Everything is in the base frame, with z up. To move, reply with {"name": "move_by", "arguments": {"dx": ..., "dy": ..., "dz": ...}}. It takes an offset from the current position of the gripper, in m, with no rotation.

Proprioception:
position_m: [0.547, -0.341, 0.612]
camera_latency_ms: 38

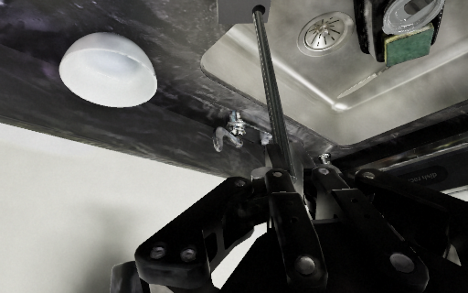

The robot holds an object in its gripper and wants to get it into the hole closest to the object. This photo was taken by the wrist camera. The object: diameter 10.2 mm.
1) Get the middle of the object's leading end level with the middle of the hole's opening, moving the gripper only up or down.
{"name": "move_by", "arguments": {"dx": 0.000, "dy": 0.000, "dz": -0.004}}
